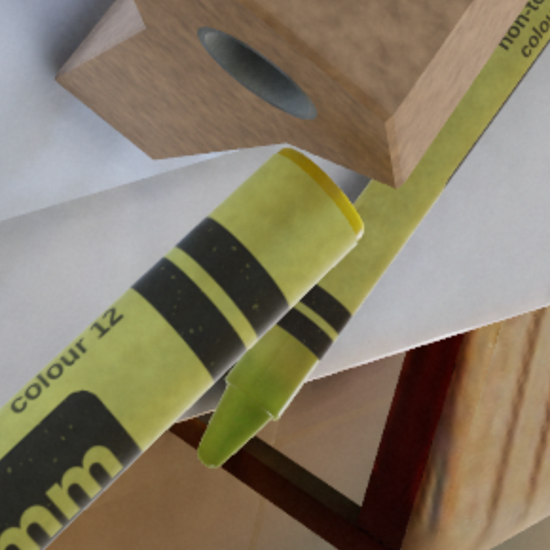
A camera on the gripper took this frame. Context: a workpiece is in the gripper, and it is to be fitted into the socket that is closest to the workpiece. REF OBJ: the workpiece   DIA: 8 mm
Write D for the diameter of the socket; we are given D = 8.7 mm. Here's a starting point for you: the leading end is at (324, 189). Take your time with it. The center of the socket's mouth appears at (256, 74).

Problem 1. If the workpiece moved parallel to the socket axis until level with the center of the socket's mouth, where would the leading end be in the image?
(355, 146)
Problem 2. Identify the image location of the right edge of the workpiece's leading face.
(366, 234)
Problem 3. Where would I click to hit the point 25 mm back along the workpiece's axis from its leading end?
(34, 465)
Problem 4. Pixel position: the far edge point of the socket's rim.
(249, 87)
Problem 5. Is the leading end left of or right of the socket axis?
Right
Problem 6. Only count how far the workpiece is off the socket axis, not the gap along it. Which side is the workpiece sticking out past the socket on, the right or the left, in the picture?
right
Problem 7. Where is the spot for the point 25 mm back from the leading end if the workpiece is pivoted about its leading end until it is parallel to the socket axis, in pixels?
(92, 521)
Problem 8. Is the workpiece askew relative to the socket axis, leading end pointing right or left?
Right
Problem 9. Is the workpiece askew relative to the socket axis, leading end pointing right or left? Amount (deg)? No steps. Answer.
Right, 11°
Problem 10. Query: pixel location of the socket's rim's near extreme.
(264, 59)
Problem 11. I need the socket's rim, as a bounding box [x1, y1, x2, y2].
[205, 33, 309, 114]
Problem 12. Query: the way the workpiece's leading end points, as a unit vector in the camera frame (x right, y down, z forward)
[0.72, -0.61, 0.34]
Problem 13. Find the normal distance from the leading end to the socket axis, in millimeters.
8.2 mm
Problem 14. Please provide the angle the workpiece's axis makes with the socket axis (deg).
11°
